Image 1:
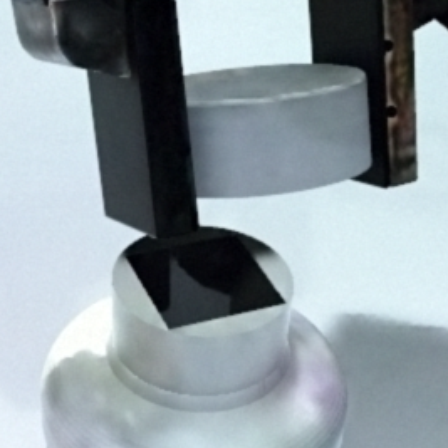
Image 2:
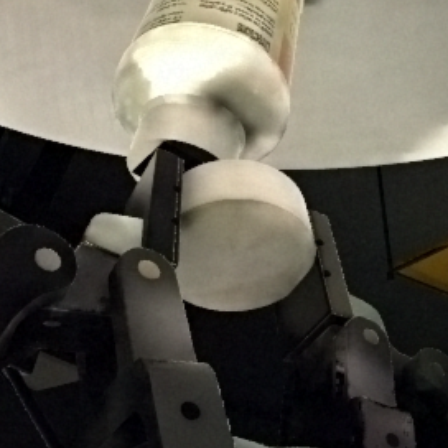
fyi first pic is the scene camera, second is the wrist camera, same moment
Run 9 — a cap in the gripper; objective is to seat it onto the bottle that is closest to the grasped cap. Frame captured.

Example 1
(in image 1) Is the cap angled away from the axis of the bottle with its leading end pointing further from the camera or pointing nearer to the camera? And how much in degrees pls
nearer, 20°

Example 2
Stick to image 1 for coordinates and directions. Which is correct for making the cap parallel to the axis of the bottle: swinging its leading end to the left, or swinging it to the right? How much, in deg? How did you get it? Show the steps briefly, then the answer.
Leading end at [258, 170]
10 mm back along its center line: [253, 112]
If it were straight, that would be at [263, 119]
The difference has a component of 10.8 px to the left
At about 5.93 px/mm, that's 10.8 / 5.93 = 1.8 mm
Its tail end leans asin(1.8 / 10) = 10° that way, so its leading end points to the right
Answer: left, 10°

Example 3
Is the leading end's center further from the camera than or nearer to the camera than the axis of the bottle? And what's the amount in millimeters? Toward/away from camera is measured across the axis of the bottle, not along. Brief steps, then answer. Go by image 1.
Image 1: leading end at [258, 170], bottle at [203, 278]
Image 2: leading end at [232, 220], bottle at [178, 174]
Let g be the gap along the axis, d the offset away from image 1's camera, and s the offset to the right in image 1
s ≈ 7.8 mm
In image 1 it looks 19.2 mm out along the axis: 0.79 g + 0.61 d - 0.01 s = 19.2
In image 2 it looks 7.9 mm out along the axis: 0.84 g - 0.37 d + 0.4 s = 7.9
Solving: g = 12.5 mm, d = 15.4 mm
Answer: further, 15.4 mm
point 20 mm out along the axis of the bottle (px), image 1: [210, 178]
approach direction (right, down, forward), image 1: [-0.10, 0.76, 0.64]
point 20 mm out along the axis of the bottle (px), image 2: [161, 235]
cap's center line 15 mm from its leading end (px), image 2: [235, 260]
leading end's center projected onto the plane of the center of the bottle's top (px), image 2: [239, 181]
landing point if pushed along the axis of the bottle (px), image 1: [252, 230]

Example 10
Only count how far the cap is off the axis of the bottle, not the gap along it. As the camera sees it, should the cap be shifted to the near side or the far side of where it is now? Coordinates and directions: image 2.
the far side

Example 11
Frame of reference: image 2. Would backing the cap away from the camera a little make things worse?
No
